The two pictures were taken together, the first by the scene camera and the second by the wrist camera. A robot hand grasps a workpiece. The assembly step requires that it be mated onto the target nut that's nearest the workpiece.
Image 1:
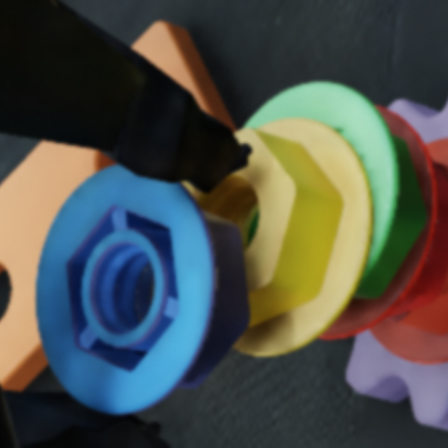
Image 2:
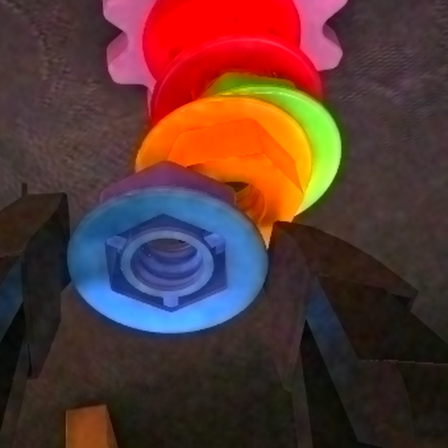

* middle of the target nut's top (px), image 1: [224, 220]
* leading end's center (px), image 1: [185, 294]
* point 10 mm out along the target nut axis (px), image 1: [175, 205]
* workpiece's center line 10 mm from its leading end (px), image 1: [133, 288]
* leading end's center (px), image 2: [169, 218]
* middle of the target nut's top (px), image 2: [231, 210]
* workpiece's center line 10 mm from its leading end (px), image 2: [167, 256]
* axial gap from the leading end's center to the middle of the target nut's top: 1.5 mm
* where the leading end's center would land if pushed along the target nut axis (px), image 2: [169, 213]
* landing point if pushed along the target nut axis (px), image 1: [192, 296]
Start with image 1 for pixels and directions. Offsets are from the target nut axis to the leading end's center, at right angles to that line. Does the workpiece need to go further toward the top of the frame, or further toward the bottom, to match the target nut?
Further toward the top
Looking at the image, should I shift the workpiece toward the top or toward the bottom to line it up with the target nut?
Shift it toward the top of the image.
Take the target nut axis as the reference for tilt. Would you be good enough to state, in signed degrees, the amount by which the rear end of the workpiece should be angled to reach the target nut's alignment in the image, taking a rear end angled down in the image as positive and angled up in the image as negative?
-7°
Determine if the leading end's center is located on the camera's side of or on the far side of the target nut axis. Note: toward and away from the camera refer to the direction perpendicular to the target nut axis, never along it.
far side
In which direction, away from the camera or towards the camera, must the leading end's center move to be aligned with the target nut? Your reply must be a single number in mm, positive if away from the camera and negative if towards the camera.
-1.9
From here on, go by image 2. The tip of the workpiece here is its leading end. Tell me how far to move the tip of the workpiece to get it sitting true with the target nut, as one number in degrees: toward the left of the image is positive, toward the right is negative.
7°
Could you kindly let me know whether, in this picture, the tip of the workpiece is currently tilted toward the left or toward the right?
The tip is tilted toward the right.
